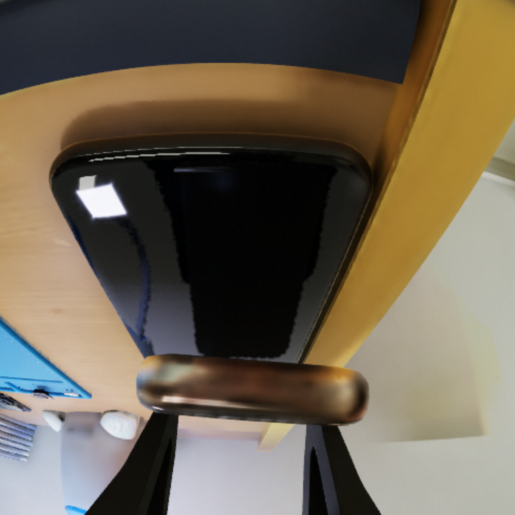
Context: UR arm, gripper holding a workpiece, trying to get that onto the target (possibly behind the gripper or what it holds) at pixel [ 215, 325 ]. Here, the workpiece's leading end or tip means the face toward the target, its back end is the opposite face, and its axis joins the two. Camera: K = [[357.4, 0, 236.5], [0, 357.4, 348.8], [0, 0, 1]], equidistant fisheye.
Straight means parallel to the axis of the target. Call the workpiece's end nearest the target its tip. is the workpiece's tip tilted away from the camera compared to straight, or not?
no
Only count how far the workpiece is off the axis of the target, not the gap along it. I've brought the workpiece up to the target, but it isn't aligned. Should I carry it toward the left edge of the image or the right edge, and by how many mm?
The left edge, 11 mm
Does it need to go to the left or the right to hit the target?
left
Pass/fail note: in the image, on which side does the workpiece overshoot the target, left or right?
Right
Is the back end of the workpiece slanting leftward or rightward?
It slants leftward.
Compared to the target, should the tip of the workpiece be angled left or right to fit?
Left.
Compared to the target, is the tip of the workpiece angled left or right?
Right.
